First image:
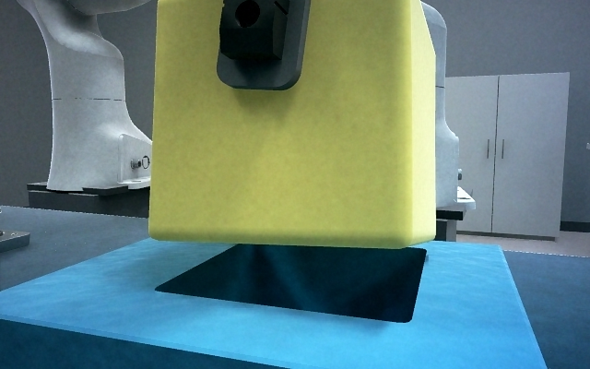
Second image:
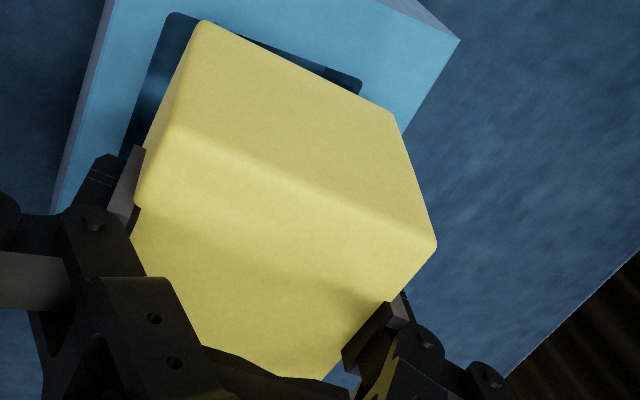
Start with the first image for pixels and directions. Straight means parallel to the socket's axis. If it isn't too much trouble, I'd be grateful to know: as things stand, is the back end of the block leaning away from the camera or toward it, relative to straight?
Away
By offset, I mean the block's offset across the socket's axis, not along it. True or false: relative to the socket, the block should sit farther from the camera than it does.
True
